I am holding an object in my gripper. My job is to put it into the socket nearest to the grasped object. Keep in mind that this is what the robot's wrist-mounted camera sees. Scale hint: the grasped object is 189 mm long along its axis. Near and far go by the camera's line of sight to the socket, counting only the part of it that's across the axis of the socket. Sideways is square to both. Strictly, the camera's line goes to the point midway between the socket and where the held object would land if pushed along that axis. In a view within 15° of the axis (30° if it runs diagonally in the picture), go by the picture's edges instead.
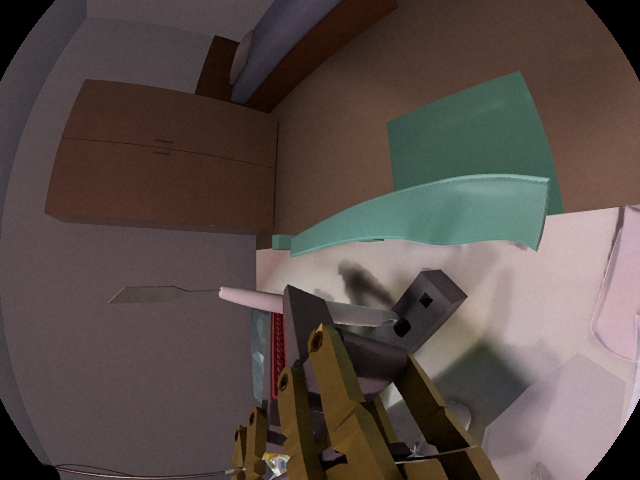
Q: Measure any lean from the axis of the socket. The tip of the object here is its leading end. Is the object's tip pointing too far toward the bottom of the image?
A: Yes
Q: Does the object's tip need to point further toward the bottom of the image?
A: No
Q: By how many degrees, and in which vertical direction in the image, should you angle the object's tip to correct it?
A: 13° up
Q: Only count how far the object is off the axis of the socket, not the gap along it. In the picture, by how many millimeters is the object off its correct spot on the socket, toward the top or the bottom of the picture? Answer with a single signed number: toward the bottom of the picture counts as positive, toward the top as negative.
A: -8.5 mm
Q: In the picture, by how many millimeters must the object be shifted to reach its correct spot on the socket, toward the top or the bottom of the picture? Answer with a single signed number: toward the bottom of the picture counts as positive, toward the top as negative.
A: +8.5 mm
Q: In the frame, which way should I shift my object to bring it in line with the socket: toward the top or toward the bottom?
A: bottom
